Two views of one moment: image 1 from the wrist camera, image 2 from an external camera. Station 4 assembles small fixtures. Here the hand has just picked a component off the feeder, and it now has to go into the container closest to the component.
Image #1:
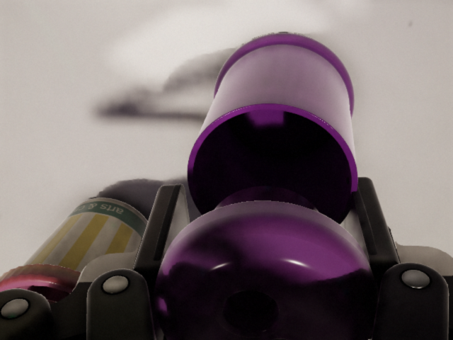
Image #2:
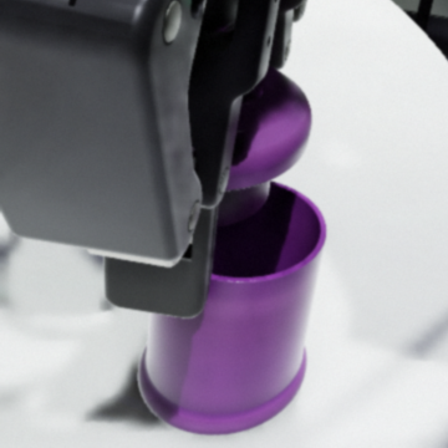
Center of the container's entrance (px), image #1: (270, 182)
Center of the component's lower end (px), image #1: (265, 235)
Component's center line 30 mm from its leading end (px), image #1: (263, 330)
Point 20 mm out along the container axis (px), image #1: (263, 230)
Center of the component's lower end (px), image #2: (210, 188)
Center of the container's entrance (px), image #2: (244, 224)
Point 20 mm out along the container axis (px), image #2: (253, 161)
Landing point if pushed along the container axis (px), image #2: (207, 215)
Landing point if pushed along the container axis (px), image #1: (268, 215)

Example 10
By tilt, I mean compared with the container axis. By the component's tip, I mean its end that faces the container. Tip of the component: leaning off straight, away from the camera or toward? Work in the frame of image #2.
Away

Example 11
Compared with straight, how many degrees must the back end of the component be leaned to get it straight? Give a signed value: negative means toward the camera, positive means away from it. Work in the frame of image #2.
+4°

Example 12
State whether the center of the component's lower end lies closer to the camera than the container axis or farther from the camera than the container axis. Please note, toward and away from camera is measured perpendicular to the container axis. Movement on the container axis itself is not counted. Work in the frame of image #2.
Farther

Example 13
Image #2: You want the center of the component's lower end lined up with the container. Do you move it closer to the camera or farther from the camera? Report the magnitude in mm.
Closer, 3 mm

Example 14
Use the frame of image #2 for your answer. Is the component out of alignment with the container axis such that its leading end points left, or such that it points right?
Right

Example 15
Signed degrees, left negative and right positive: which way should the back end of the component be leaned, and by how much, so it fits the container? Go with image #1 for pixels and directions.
-4°
